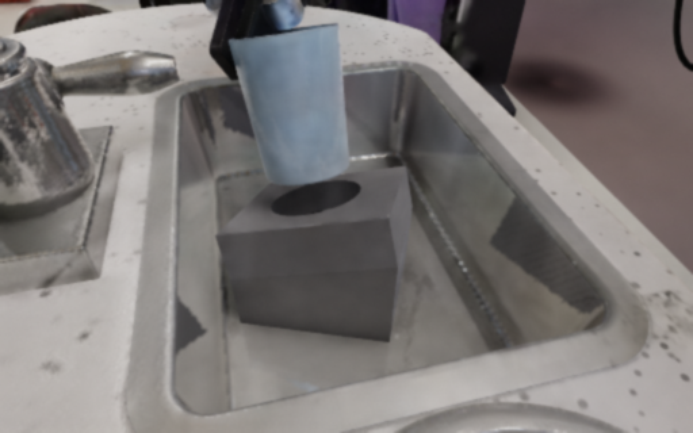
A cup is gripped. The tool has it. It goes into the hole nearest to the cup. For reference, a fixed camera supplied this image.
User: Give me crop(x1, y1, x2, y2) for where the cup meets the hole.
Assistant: crop(220, 0, 500, 280)
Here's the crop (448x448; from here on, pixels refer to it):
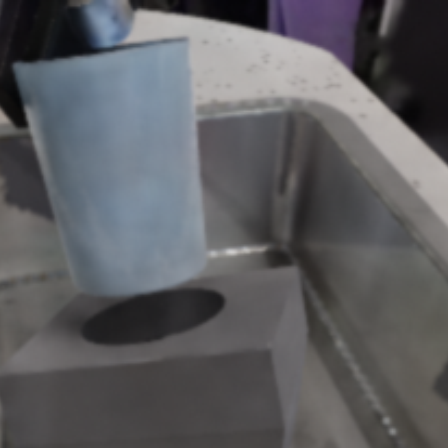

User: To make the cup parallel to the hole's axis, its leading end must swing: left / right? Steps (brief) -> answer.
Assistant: Leading end at (140, 273)
50 mm back along its center line: (111, 106)
If it were straight, that would be at (100, 108)
The difference has a component of 11.2 px right
At about 3.54 px/mm, that's 11.2 / 3.54 = 3.2 mm
Its rear end leans asin(3.2 / 50) = 4° that way, so its leading end points left
=> right

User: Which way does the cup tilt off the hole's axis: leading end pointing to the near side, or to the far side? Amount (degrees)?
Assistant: far side, 3°

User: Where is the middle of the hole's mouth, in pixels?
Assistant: (152, 314)

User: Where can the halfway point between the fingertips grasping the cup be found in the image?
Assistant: (26, 101)

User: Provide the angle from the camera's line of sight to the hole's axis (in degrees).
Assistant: 72°

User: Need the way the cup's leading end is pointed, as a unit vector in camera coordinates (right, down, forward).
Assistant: [0.13, 0.90, 0.41]

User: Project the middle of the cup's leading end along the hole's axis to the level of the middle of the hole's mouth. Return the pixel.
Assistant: (150, 314)
